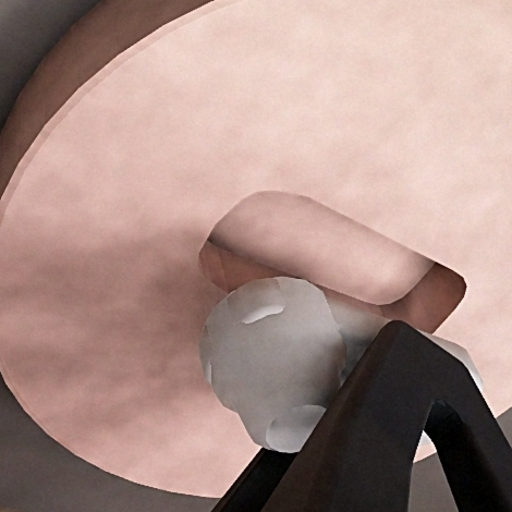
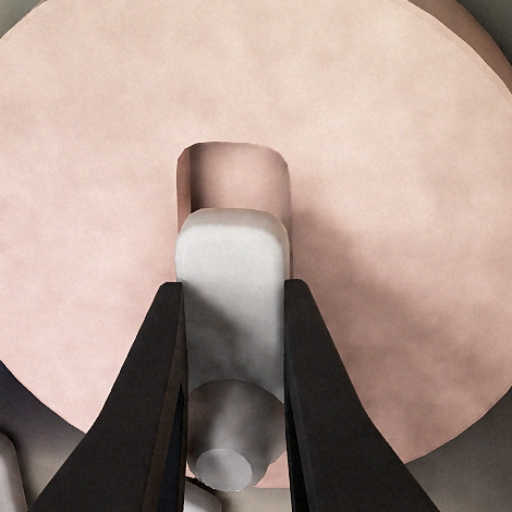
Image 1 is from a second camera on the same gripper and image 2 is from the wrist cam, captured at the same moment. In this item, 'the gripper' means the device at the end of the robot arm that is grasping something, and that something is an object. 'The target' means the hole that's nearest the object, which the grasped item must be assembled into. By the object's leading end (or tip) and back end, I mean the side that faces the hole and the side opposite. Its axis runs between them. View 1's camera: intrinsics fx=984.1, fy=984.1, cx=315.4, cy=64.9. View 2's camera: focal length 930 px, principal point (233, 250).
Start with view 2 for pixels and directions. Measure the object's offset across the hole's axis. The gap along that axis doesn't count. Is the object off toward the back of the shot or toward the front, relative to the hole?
Toward the back
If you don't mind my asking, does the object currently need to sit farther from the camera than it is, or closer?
closer
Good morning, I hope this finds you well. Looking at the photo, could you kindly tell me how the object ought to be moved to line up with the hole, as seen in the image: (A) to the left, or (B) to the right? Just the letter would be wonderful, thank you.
A
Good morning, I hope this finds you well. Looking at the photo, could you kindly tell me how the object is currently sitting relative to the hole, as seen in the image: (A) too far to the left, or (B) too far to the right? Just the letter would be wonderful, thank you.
B
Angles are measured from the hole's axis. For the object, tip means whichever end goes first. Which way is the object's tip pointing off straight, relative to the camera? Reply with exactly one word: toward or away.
away
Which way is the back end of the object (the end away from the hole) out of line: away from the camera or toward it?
Toward it
